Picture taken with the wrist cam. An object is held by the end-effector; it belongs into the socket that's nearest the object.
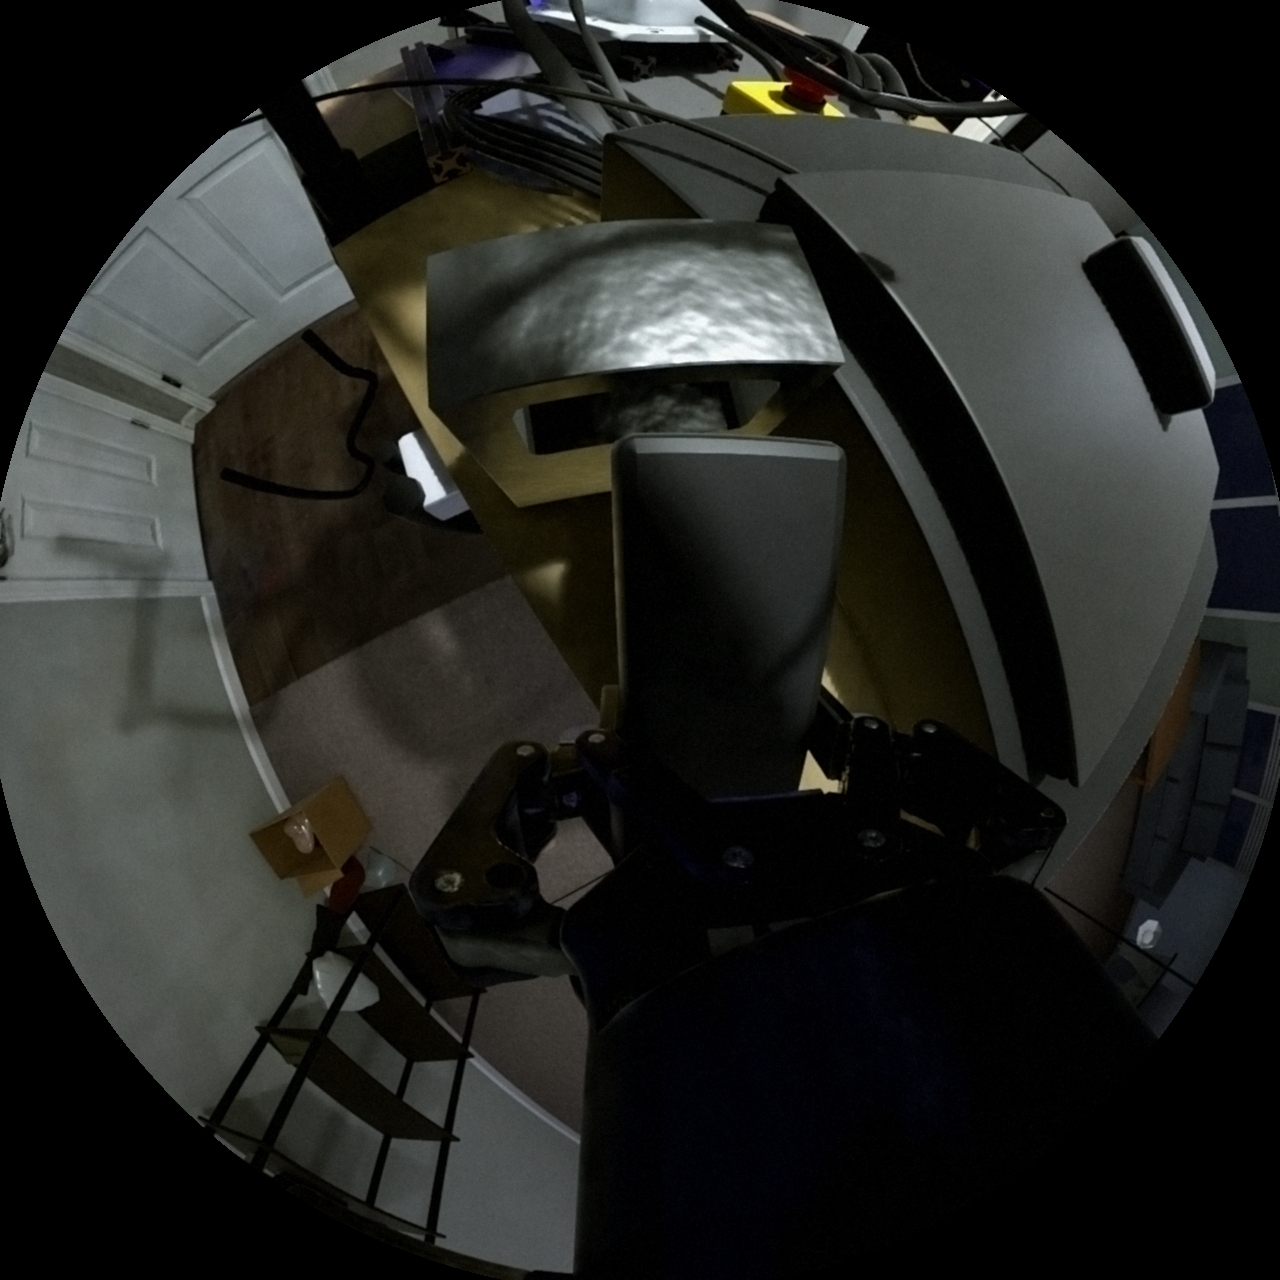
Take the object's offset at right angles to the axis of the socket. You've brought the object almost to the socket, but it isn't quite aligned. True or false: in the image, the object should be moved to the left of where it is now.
True

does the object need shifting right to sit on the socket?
no

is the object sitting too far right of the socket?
yes

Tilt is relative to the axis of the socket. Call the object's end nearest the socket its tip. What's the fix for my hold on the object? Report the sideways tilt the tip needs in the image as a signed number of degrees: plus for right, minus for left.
-11°

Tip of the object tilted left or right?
Right

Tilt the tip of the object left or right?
Left

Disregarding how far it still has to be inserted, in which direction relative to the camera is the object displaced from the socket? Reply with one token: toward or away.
away

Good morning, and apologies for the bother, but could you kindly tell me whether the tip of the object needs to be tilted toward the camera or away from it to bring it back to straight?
Away

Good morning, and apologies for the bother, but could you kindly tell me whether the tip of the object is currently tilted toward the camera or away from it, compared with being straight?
Toward

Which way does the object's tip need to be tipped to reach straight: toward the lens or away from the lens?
Away from the lens, by 17°.
